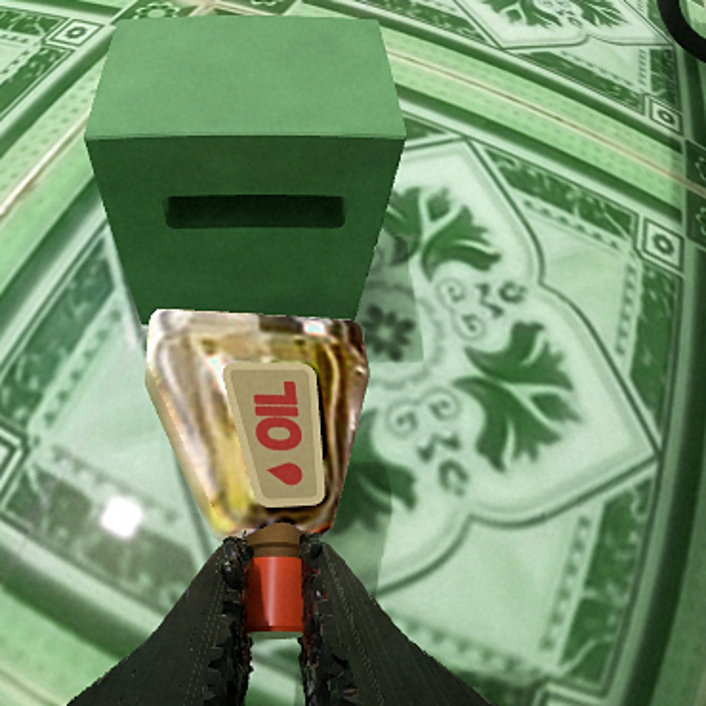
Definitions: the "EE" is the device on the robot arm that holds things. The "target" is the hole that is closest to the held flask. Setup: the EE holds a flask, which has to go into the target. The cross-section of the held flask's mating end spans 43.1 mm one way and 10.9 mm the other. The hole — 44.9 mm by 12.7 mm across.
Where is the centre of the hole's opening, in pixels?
(255,211)

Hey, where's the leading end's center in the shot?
(255,326)

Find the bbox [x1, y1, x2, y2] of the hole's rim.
[160, 195, 350, 228]

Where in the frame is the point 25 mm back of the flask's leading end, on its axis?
(266,439)

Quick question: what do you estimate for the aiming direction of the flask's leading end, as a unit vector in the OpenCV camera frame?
[-0.11, -0.83, 0.55]

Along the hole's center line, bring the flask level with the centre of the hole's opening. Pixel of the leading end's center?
(255,190)

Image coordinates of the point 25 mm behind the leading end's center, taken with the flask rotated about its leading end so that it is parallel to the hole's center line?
(257,445)

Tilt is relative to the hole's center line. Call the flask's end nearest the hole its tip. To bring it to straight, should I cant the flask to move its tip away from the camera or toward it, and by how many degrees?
Tip toward the camera, 7°

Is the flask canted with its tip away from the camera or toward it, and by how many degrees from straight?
Tip away from the camera, 7°

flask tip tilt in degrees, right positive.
-4

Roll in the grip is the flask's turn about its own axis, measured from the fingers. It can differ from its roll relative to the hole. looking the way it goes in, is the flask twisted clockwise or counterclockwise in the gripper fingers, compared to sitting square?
clockwise

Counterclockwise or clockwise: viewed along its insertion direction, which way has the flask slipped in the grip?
It has slipped clockwise in the grip.

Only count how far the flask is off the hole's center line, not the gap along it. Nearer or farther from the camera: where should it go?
farther

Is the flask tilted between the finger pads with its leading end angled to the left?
yes

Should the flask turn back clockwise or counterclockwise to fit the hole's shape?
counterclockwise

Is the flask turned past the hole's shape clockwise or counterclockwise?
clockwise
